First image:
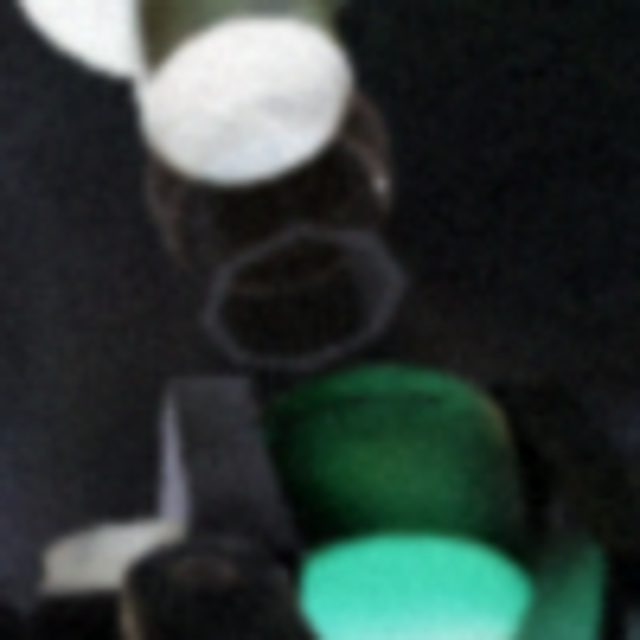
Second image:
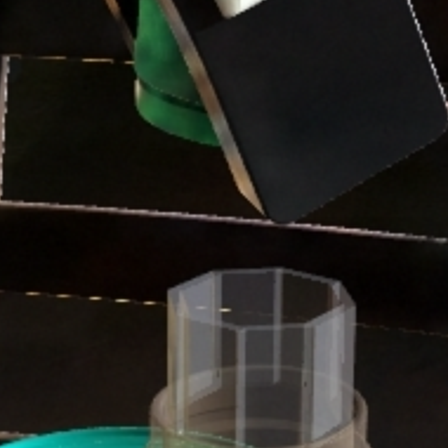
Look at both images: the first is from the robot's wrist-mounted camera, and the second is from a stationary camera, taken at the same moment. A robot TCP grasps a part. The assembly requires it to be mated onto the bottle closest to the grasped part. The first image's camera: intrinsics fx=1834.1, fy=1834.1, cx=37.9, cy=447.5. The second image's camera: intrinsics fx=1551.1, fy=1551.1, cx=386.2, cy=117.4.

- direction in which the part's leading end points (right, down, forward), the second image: [-0.10, 0.94, 0.31]
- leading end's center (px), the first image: [369, 454]
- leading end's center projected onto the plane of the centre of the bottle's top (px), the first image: [322, 296]
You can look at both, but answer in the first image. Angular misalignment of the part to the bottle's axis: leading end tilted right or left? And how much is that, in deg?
right, 7 deg
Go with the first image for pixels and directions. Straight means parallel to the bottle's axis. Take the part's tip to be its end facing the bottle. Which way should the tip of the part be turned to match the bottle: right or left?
Left
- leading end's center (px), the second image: [254, 111]
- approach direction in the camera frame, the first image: [-0.11, -0.76, 0.63]
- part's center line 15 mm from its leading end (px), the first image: [389, 589]
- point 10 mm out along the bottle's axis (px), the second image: [263, 210]
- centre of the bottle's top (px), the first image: [301, 300]
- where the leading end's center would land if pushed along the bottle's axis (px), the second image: [251, 292]
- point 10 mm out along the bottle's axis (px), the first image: [322, 375]
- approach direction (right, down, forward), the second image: [-0.03, 0.97, 0.23]
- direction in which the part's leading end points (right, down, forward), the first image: [0.00, -0.78, 0.62]
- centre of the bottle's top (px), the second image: [261, 298]
